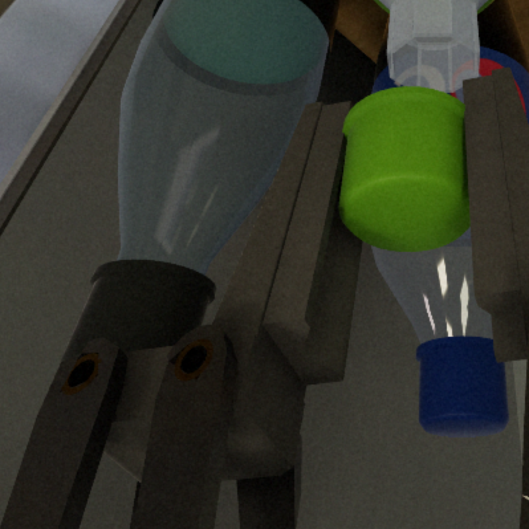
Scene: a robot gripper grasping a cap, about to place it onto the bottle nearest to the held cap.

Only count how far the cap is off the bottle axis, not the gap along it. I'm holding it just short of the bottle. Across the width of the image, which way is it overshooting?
To the left.
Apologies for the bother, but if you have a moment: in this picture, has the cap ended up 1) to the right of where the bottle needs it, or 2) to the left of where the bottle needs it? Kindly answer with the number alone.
2
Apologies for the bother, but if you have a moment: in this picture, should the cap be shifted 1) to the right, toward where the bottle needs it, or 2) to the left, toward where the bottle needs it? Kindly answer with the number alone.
1
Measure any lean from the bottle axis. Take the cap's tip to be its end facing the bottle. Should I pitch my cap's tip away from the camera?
No.
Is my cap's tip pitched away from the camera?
Yes.
